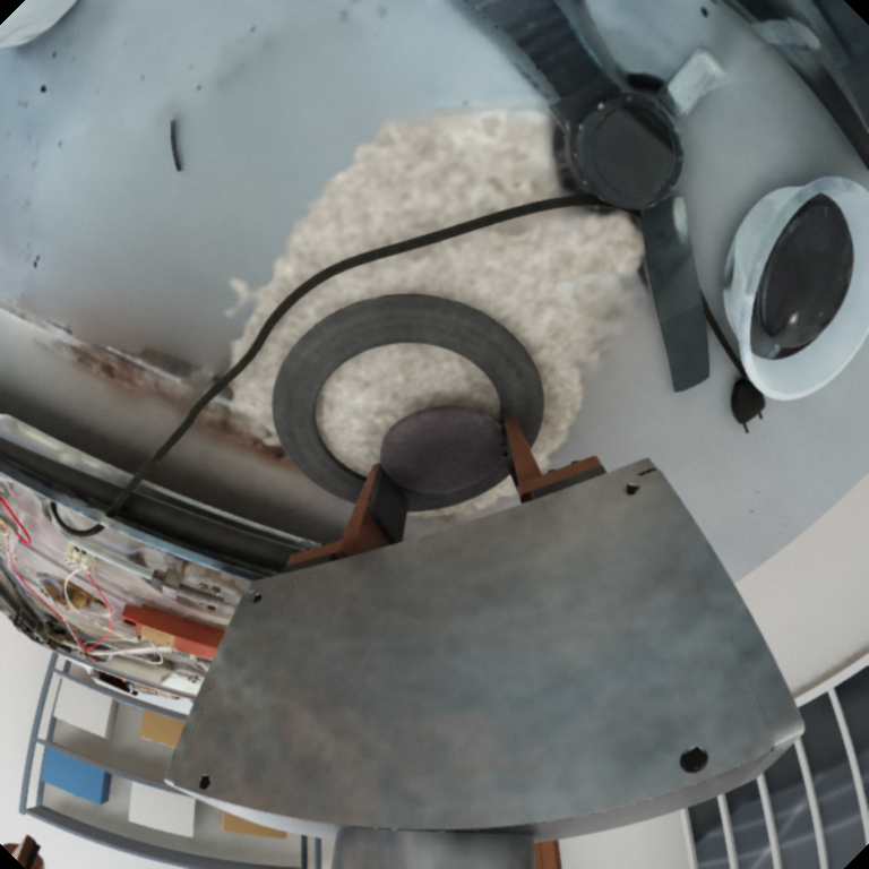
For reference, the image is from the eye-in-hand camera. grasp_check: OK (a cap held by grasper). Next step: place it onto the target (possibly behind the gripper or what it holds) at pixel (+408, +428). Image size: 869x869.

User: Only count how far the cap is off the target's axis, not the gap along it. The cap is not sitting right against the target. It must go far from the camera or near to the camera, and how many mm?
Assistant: Near to the camera, by 10.9 mm.
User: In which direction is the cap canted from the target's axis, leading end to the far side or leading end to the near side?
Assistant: near side
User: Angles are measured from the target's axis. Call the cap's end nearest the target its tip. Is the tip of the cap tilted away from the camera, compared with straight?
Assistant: No
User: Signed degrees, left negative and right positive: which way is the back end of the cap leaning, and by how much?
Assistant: +2°
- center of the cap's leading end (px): [442, 449]
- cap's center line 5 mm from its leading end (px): [443, 457]
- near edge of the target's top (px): [396, 300]
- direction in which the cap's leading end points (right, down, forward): [-0.10, -0.73, 0.68]
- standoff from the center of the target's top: 3.6 mm
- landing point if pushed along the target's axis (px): [442, 444]
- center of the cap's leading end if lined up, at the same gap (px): [408, 433]
